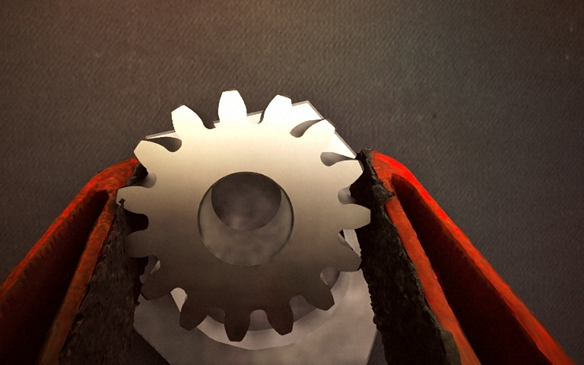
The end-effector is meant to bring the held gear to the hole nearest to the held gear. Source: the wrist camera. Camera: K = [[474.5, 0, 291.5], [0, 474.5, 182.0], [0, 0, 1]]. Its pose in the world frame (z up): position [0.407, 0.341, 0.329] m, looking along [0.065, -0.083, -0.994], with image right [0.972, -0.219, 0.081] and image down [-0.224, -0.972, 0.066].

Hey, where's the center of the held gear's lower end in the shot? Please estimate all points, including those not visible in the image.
[246, 196]
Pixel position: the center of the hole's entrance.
[259, 255]
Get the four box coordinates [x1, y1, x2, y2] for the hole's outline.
[163, 160, 354, 348]
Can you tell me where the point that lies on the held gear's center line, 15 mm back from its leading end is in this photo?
[246, 208]
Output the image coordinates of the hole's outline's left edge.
[161, 257]
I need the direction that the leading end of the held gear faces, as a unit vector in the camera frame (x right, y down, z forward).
[-0.09, -0.12, 0.99]
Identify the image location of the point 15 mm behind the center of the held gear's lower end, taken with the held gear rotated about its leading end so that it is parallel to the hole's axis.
[245, 204]
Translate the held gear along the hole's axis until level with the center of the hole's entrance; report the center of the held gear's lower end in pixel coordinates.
[246, 194]
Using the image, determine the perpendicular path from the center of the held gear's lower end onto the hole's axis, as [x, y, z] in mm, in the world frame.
[-0.3, -14.5, 0.0]
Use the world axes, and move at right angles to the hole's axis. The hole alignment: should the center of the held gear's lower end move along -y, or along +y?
-y
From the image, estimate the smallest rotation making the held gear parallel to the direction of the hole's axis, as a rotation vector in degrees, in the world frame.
[-3, 0, 0]
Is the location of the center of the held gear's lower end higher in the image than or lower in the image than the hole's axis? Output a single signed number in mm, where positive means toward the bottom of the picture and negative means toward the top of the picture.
-14.2
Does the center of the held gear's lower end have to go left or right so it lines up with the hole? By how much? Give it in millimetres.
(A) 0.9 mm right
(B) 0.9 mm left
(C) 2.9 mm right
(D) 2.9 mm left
C
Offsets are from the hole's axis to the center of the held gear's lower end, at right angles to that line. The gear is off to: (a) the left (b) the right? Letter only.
a
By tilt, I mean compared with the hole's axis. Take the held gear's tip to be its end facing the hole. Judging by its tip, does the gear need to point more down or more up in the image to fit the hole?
down
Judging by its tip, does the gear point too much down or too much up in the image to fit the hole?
up
